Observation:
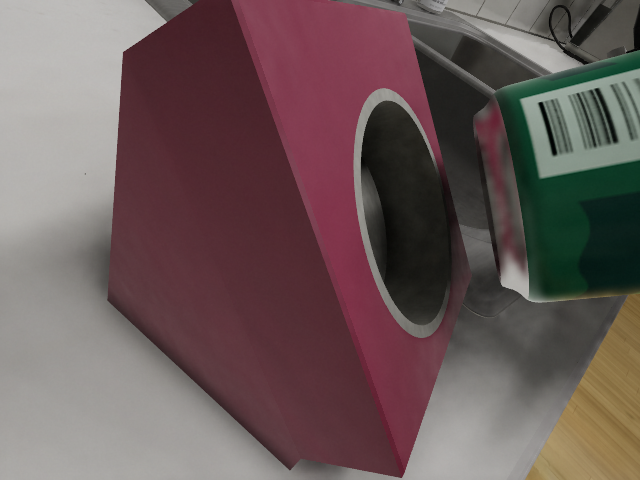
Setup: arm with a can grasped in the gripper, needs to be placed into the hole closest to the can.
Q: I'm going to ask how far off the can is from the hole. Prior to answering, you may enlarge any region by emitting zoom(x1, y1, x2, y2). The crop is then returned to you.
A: zoom(250, 0, 640, 390)
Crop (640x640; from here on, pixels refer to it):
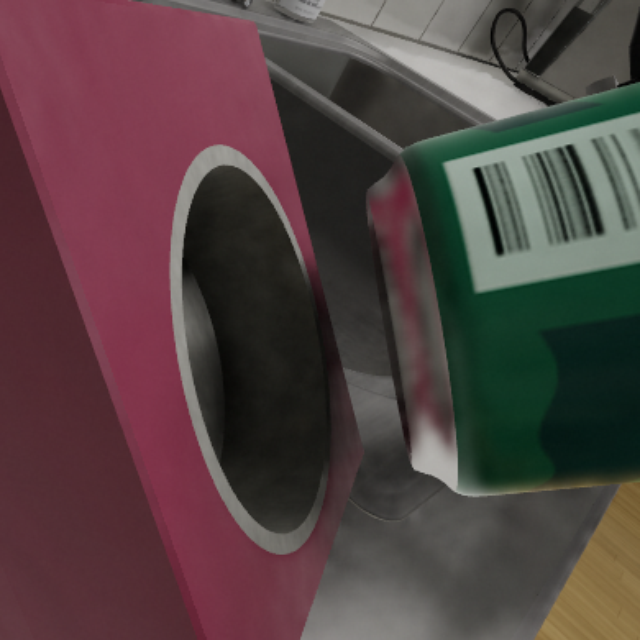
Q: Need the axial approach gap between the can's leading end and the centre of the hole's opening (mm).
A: 16.7
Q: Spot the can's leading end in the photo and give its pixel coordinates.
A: (387, 330)
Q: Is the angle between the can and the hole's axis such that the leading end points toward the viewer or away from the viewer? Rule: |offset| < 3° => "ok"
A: toward
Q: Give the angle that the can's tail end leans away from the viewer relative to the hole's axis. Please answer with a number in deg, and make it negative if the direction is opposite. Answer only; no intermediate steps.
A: 12
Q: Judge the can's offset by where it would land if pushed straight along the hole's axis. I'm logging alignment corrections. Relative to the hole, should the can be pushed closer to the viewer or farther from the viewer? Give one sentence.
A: It should be pushed closer to the viewer.
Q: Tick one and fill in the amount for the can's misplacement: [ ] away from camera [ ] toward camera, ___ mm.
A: Away from camera, 13.1 mm
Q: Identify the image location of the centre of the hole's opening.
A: (268, 348)
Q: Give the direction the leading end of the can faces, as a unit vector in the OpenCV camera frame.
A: [-0.92, 0.16, 0.36]
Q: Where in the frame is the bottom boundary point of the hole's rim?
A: (299, 526)
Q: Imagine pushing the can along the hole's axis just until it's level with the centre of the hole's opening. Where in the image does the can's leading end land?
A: (293, 347)
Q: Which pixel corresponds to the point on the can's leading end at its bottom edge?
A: (411, 470)
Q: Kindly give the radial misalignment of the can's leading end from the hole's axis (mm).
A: 13.1
